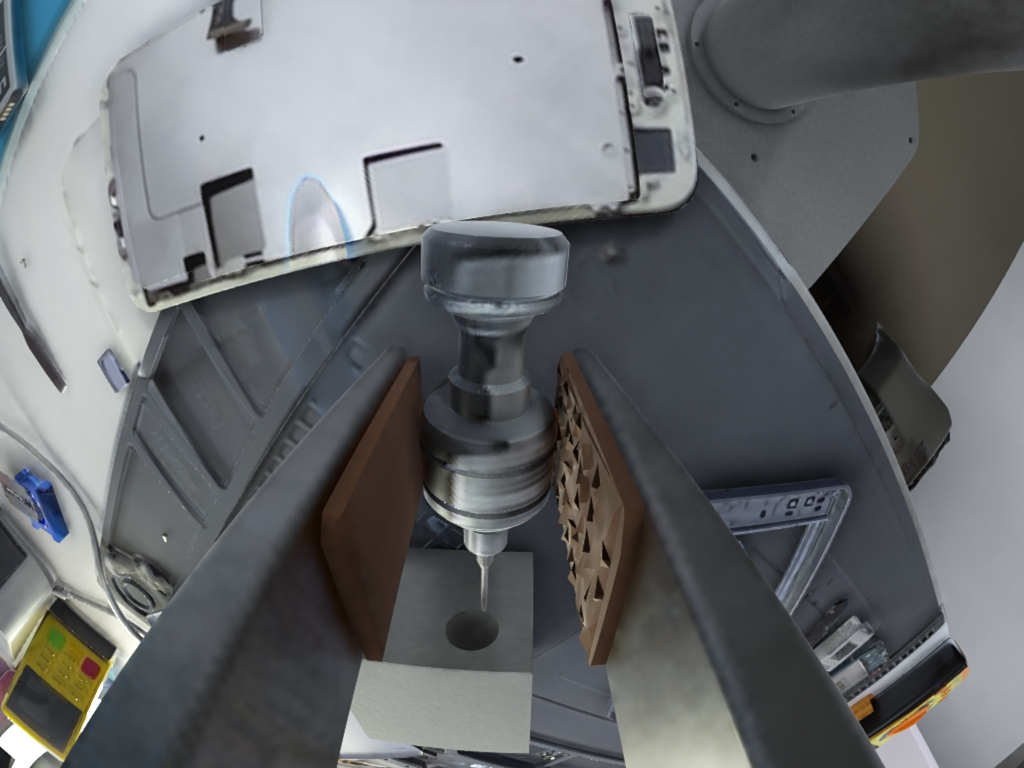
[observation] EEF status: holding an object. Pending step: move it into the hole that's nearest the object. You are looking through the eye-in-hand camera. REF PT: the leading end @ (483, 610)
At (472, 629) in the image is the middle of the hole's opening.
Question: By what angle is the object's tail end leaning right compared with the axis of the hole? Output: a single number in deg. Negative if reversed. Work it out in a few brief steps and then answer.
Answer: Leading end at (483, 610)
50 mm back along its center line: (488, 458)
If it were straight, that would be at (471, 448)
The difference has a component of 15.2 px right
At about 5.2 px/mm, that's 15.2 / 5.2 = 2.9 mm
Its tail end leans asin(2.9 / 50) = 3° that way, so its leading end points left
=> 3

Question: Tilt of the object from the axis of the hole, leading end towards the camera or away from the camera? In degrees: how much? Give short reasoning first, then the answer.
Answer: Leading end at (483, 610)
50 mm back along its center line: (488, 458)
If it were straight, that would be at (471, 448)
The difference has a component of 10.2 px towards the camera
At about 2.7 px/mm, that's 10.2 / 2.7 = 3.8 mm
Its tail end leans asin(3.8 / 50) = 4° that way, so its leading end points away from the camera
=> away, 4°
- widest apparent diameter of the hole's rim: 54 px
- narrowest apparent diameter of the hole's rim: 41 px
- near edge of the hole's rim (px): (474, 650)
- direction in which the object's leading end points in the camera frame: [-0.06, 0.89, 0.45]
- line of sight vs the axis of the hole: 37°
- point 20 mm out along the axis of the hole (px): (466, 580)
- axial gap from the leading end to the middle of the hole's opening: 6.3 mm
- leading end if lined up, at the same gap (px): (470, 615)
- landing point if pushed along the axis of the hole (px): (485, 624)
